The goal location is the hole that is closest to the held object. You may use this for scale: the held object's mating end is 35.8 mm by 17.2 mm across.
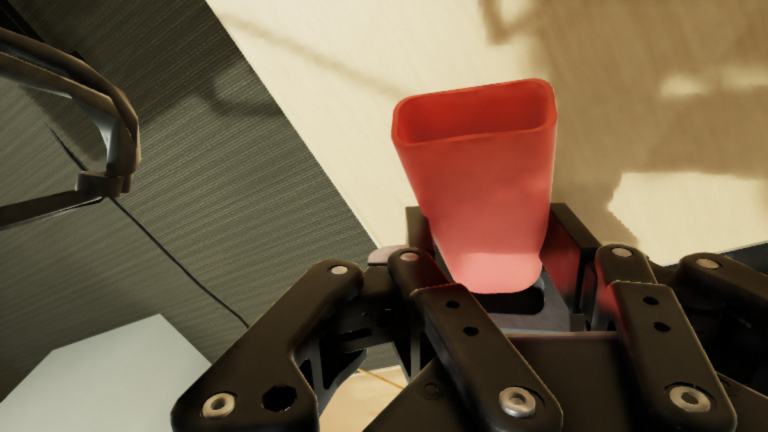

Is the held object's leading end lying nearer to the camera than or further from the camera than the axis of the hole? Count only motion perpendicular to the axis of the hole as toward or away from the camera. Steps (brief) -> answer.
Leading end at (497, 278), hole at (498, 292)
Gap along the axis ≈ 2.3 mm
Pushed straight in, it lands at (497, 280)
Its miss has a component of 11.2 px further from the camera
Scale that way ≈ 2.11 px/mm
Offset = 11.2 / 2.11 = 5.3 mm
Answer: further
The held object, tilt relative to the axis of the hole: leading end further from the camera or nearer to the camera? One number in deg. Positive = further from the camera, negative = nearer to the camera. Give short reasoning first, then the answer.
If it were straight, the held object would be seen about 25° from end-on
It's seen about 24° from end-on
Its tail end leans 25 - 24 = 1° nearer to the camera, so its leading end points further from the camera
Answer: 1
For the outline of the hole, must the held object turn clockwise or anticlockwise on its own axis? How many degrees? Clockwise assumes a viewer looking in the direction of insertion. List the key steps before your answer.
Across its leading end, its midline runs from (474, 279) to (520, 277)
Matched to the hole, that would run from (474, 278) to (520, 279)
So it's rolled about 5° anticlockwise
Answer: clockwise, 5°
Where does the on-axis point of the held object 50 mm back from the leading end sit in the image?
(487, 220)
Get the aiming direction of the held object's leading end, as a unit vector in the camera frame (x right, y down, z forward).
[0.26, 0.52, 0.81]
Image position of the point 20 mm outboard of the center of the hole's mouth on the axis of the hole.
(494, 272)
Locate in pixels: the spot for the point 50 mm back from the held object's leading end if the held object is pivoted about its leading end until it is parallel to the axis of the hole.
(486, 219)
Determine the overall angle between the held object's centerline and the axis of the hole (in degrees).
1°
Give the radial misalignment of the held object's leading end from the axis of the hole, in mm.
5.3 mm
